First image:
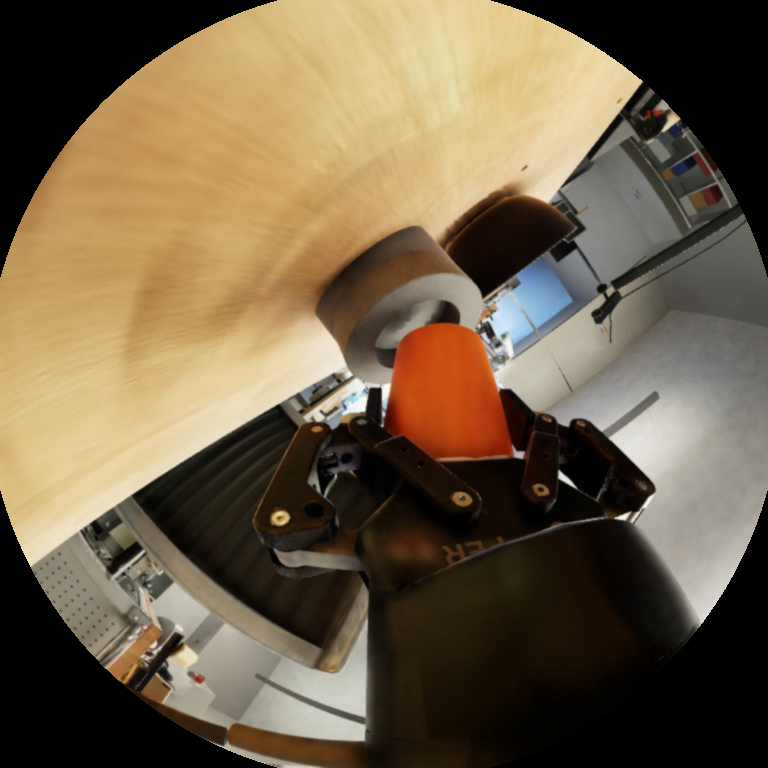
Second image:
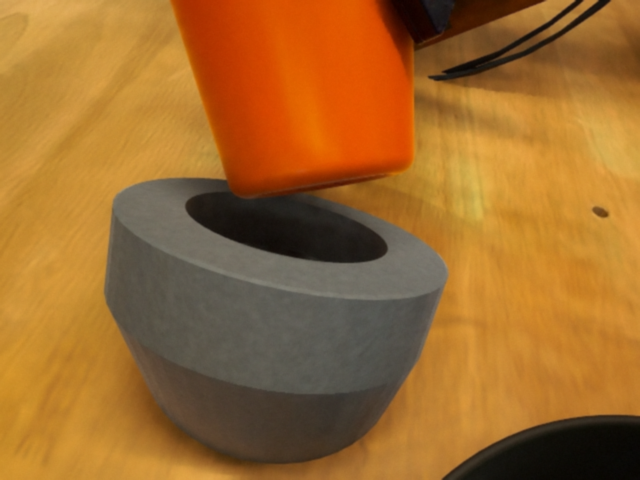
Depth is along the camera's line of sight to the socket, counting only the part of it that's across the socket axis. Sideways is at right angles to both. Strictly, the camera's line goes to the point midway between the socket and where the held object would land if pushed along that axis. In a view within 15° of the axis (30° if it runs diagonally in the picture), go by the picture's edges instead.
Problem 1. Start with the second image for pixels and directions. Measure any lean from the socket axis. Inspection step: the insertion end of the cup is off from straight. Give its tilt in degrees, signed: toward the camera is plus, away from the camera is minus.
13°
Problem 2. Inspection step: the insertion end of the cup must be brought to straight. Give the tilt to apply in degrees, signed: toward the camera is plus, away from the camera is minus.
-13°
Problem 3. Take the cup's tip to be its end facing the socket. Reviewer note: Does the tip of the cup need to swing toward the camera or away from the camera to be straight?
The tip needs to swing 13° away from the camera.
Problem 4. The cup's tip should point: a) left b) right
a
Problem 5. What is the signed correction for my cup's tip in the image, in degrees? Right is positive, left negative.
-23°
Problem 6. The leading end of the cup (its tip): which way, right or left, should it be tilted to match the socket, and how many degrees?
Left, 23°
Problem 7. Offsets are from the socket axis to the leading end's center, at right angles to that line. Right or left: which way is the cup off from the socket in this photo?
It's off to the right.
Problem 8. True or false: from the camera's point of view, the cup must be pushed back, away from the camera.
True
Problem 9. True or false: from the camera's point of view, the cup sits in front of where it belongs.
True
